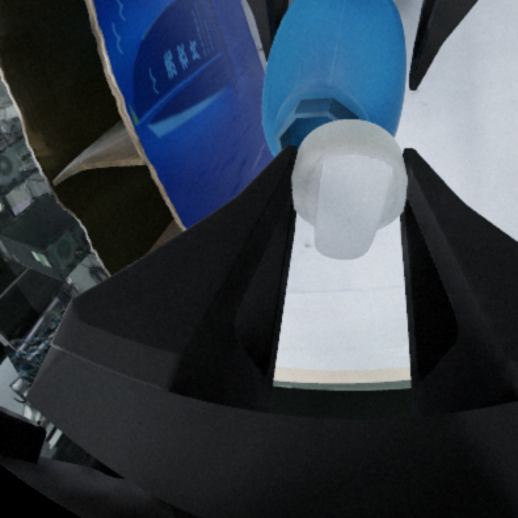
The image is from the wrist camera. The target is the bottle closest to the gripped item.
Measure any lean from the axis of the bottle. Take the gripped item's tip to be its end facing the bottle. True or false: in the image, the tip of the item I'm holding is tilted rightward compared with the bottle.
False
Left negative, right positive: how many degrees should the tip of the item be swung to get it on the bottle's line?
5°
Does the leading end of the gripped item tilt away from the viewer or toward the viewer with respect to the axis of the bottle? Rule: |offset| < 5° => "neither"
neither
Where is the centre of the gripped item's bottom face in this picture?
[349, 164]
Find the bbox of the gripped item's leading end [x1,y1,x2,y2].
[296, 119, 402, 203]
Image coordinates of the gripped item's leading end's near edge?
[361, 119]
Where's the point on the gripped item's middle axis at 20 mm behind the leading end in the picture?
[348, 210]
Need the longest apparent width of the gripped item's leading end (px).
106 px
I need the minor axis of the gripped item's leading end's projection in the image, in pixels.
84 px
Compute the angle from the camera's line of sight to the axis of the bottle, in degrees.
32°
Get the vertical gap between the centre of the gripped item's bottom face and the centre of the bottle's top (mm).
2.4 mm
